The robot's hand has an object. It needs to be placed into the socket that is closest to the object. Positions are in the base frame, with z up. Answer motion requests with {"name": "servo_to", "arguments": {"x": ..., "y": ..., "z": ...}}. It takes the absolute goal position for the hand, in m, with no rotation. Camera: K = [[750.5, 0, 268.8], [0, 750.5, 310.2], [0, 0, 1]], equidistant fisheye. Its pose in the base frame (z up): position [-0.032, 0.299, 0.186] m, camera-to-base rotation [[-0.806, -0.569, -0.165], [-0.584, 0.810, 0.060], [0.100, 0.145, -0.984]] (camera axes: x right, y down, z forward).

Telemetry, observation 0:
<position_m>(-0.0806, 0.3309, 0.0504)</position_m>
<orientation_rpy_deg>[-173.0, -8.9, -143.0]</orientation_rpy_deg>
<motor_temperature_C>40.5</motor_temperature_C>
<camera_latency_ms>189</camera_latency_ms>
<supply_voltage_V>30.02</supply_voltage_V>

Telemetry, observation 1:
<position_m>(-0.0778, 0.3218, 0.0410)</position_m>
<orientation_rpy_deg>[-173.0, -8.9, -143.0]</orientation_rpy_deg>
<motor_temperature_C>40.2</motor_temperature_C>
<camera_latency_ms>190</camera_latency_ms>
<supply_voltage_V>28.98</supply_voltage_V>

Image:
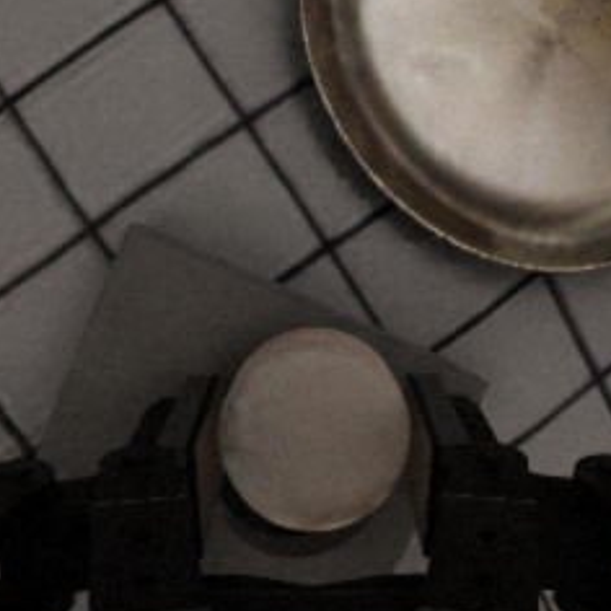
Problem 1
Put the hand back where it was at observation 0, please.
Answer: {"name": "servo_to", "arguments": {"x": -0.0806, "y": 0.3309, "z": 0.0504}}

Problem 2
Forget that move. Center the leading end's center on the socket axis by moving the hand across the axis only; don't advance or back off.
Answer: {"name": "servo_to", "arguments": {"x": -0.0862, "y": 0.3362, "z": 0.0410}}

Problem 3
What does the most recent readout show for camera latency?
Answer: 190 ms
